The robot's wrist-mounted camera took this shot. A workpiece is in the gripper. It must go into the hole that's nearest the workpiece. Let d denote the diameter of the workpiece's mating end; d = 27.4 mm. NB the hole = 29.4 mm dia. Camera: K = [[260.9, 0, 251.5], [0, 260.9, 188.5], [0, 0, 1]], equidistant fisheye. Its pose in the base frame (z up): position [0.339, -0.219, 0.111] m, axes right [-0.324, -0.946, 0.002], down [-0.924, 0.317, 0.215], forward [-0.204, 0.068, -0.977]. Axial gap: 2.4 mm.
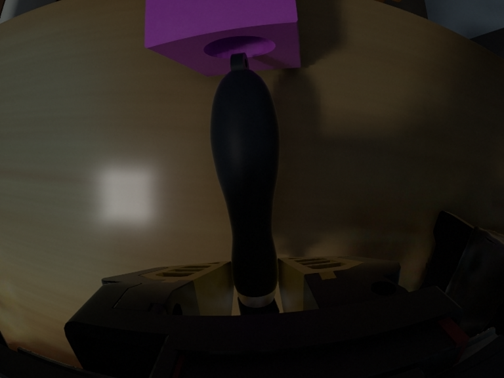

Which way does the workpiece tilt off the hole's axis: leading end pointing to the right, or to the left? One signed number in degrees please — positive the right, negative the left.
0

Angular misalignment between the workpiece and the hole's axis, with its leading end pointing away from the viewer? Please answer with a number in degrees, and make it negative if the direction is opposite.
-1

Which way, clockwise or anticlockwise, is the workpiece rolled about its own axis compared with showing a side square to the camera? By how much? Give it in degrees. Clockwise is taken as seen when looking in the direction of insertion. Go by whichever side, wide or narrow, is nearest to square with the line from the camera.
Anticlockwise, 13°

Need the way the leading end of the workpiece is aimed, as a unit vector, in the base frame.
[0.97, -0.26, 0.01]

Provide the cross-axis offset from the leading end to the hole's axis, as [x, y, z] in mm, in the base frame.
[0.0, -0.2, -0.3]
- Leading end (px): [239, 53]
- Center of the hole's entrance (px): [239, 48]
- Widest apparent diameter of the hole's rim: 72 px
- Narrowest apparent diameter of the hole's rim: 22 px
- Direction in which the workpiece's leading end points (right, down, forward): [-0.07, -0.97, -0.23]
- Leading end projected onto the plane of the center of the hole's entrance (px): [239, 48]
